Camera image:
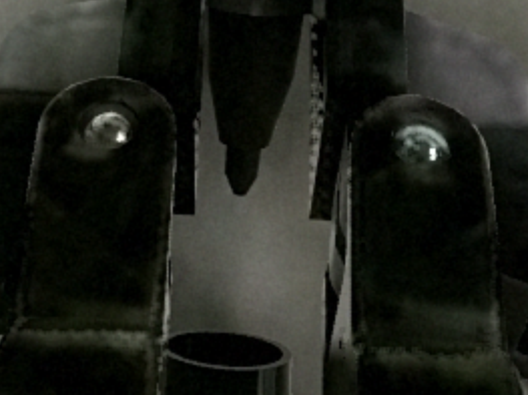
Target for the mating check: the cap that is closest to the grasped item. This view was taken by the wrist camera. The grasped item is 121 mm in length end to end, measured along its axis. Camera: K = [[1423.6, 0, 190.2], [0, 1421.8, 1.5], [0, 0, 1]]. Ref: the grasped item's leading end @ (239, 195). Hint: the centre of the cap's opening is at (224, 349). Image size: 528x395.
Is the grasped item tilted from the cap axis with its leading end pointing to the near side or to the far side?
far side
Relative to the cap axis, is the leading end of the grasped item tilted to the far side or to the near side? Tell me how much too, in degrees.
far side, 11 degrees
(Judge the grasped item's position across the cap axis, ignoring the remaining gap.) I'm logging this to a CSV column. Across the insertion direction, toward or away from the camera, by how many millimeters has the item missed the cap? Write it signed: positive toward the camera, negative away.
-2.9
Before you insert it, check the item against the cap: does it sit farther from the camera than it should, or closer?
Farther
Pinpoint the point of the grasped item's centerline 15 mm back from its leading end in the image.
(250, 73)
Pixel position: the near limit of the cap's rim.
(222, 366)
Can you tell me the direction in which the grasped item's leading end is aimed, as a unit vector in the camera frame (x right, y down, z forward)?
[-0.08, 0.97, 0.23]
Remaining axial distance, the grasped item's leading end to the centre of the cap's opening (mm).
17.5 mm
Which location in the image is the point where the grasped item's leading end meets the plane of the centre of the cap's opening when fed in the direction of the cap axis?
(227, 342)
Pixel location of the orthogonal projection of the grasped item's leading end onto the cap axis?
(236, 199)
